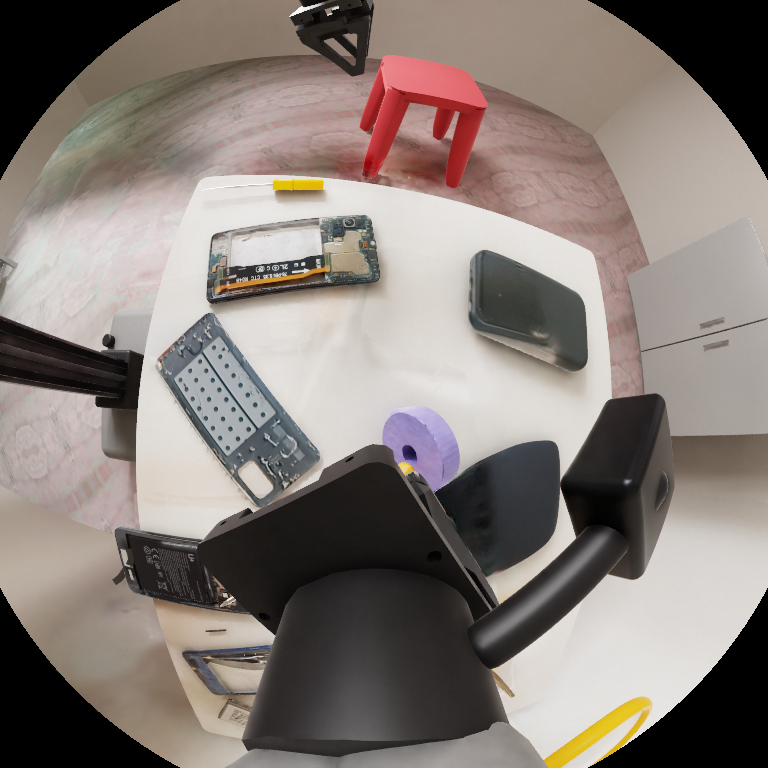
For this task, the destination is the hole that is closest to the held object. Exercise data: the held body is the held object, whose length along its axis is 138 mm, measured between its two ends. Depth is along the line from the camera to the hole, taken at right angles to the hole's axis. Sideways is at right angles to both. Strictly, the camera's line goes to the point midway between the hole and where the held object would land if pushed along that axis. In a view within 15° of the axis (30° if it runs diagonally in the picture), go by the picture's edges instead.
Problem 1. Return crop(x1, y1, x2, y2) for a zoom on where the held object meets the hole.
crop(360, 420, 460, 520)
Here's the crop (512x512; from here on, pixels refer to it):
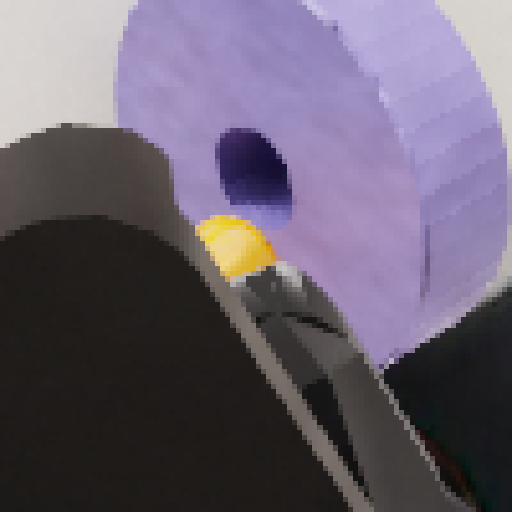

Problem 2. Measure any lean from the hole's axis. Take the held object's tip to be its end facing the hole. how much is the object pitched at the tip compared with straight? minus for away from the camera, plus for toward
+10°

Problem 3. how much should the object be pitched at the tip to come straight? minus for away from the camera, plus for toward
-10°

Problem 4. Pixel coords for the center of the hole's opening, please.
(254, 179)

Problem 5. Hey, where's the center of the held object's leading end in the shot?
(255, 247)

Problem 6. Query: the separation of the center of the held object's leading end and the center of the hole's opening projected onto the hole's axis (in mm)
3.0

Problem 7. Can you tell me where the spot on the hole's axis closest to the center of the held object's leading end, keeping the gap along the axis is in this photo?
(235, 188)

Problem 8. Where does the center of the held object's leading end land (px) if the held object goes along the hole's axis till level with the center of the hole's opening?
(274, 238)

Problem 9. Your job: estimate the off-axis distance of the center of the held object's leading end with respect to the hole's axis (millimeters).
7.7
